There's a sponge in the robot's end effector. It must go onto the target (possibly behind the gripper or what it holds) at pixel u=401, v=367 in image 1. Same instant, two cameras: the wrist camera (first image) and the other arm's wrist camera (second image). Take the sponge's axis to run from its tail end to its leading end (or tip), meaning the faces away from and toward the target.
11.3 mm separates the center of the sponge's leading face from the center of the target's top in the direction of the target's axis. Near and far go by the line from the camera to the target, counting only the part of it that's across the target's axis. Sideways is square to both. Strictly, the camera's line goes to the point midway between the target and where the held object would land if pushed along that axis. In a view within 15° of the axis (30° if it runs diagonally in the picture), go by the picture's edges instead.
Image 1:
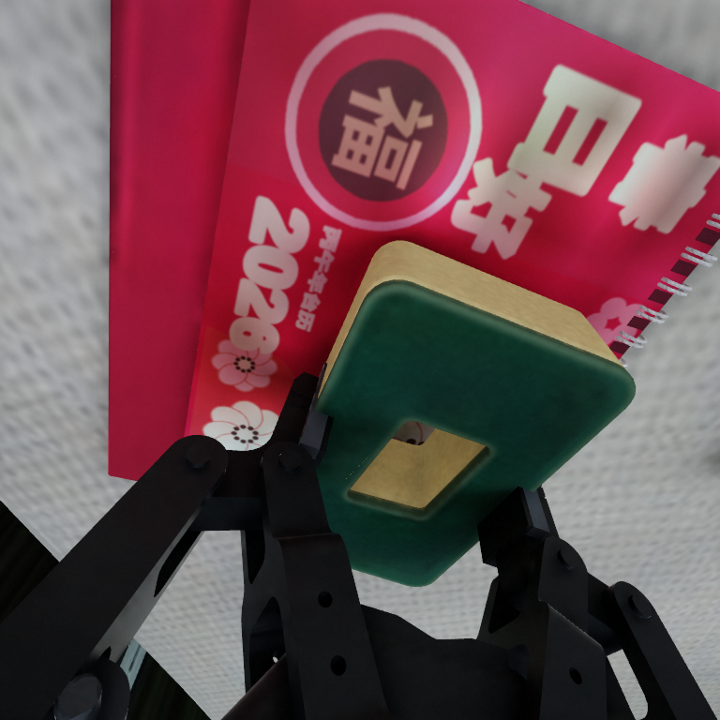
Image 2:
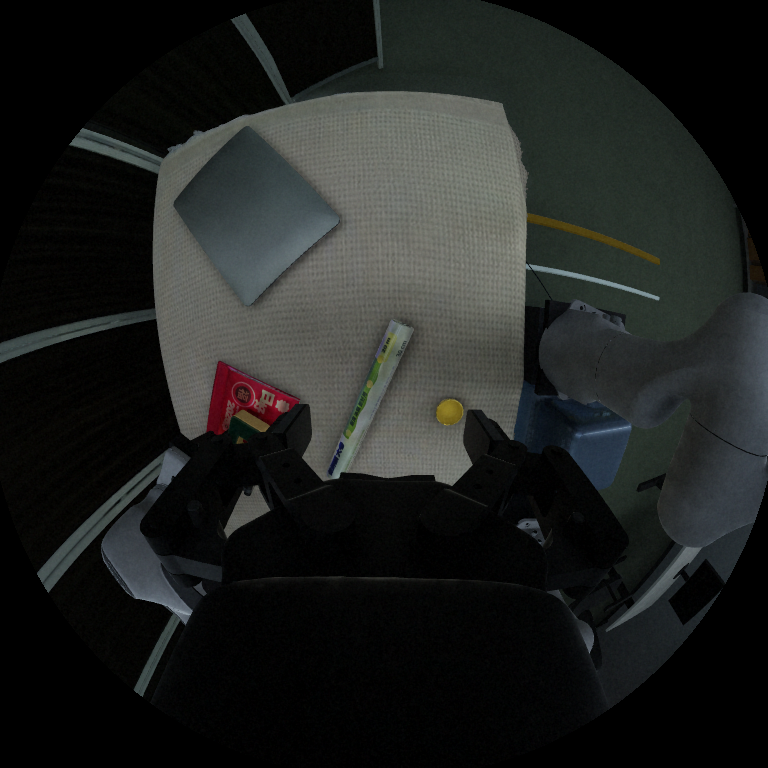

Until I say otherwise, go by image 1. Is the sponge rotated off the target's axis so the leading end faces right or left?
right

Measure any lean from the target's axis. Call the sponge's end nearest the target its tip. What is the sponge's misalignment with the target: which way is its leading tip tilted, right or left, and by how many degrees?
Right, 5.6 degrees

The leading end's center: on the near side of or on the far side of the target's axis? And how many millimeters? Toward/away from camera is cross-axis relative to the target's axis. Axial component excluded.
10.3 mm to the far side

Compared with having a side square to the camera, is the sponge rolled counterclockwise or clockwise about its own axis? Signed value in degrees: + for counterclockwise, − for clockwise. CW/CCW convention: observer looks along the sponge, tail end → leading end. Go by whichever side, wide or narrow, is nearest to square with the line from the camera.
-26.1

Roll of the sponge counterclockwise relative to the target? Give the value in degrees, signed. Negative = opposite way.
-3.7

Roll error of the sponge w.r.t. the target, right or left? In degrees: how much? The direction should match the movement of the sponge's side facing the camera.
3.7 deg right
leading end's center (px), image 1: [408, 407]
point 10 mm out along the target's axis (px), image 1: [403, 383]
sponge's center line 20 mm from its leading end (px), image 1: [408, 448]
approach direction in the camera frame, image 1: [0.00, -0.55, 0.84]
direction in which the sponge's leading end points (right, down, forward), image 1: [0.10, -0.56, 0.82]
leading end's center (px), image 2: [250, 439]
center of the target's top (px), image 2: [251, 431]
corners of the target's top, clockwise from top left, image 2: [228, 368], [299, 401], [274, 484], [215, 454]
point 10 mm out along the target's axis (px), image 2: [248, 433]
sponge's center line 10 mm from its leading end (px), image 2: [247, 441]
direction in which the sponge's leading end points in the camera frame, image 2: [0.13, -0.31, 0.94]
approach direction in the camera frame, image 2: [0.03, -0.31, 0.95]
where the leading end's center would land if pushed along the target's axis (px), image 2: [252, 436]
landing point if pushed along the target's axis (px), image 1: [405, 388]

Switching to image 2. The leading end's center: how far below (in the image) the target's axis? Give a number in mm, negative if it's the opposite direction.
8.4
